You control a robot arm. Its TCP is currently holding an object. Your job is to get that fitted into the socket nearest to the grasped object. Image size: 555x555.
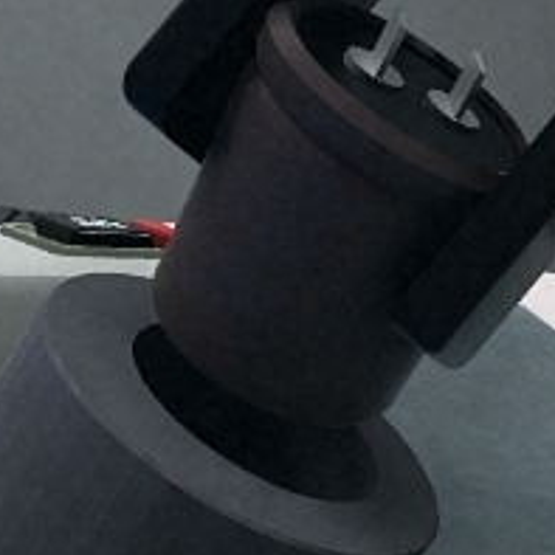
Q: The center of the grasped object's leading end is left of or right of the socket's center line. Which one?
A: left
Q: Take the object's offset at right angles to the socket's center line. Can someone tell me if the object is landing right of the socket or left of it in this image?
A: It's landing left of it.
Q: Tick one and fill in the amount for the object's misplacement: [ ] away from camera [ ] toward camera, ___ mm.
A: Away from camera, 5 mm
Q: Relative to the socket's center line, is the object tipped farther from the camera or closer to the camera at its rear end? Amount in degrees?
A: closer, 11.9 degrees
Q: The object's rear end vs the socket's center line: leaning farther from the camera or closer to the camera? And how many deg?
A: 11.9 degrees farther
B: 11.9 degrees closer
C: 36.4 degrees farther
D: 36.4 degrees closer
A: B
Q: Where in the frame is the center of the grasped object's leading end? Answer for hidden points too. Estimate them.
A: [280, 340]
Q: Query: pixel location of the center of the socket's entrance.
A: [264, 411]
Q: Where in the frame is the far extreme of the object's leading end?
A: [315, 289]
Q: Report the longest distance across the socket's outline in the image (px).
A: 283 px
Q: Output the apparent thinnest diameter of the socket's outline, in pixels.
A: 110 px
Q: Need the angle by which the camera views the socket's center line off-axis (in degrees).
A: 65.6 degrees
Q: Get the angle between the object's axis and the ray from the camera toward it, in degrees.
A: 57.2 degrees
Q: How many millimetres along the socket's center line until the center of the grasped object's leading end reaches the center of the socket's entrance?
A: 7 mm
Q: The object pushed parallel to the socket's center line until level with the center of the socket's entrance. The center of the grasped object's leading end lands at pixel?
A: [250, 382]
